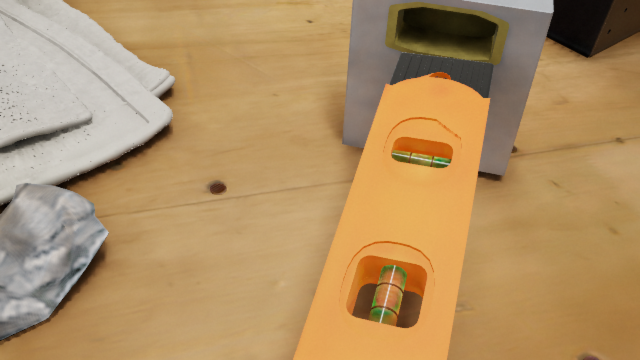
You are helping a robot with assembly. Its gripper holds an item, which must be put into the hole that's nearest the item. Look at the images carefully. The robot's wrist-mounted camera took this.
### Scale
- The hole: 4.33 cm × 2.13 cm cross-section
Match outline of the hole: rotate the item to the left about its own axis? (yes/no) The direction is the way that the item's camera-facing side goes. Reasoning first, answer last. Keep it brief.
Across its leading end, its midline runs from (400, 58) to (493, 70)
Matched to the hole, that would run from (401, 56) to (492, 72)
So it's rolled about 3° to the left
Final answer: No

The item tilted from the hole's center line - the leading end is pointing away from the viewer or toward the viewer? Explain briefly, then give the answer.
If it were straight, the item would be seen about 29° from end-on
It's seen about 38° from end-on
Its tail end leans 38 - 29 = 9° away from the viewer, so its leading end points toward the viewer
Final answer: Toward

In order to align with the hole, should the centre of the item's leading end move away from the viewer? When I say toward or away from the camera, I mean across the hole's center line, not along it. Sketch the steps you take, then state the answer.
Leading end at (446, 64), hole at (445, 33)
Gap along the axis ≈ 13.0 mm
Pushed straight in, it lands at (449, 50)
Its miss has a component of 15.0 px away from the viewer
Scale that way ≈ 2.09 px/mm
Offset = 15.0 / 2.09 = 7.2 mm
Final answer: No

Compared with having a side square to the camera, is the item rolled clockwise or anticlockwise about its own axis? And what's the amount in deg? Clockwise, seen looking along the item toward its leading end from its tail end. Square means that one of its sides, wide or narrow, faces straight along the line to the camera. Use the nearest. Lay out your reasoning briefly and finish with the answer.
Across its leading end, its midline runs from (400, 58) to (493, 70)
Square to the camera, that would run from (401, 54) to (492, 73)
So it's rolled about 6° anticlockwise
Final answer: 6 deg anticlockwise
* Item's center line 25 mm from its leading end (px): (436, 102)
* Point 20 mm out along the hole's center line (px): (439, 55)
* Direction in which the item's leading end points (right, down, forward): [0.28, -0.73, 0.62]
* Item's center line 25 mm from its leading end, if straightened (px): (438, 94)
